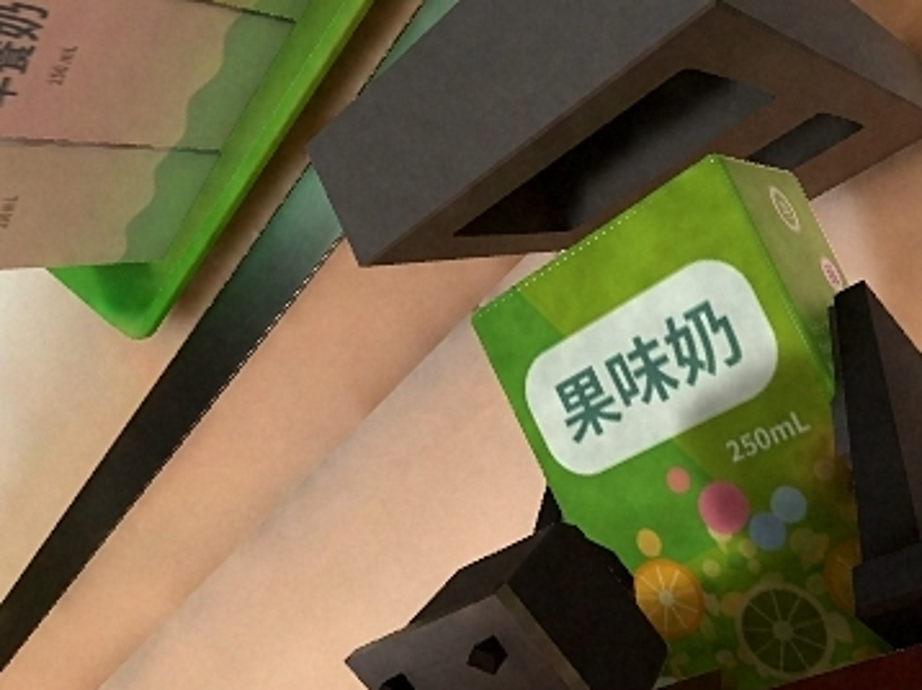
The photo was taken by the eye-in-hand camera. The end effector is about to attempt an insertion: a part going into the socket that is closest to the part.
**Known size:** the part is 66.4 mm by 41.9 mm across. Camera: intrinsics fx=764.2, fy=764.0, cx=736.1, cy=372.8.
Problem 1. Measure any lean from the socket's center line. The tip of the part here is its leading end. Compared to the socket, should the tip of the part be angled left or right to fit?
Right.
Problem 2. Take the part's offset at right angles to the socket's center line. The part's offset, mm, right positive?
-3.4 mm
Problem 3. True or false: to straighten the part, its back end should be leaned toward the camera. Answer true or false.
false
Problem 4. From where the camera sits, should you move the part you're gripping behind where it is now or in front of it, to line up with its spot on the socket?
Behind
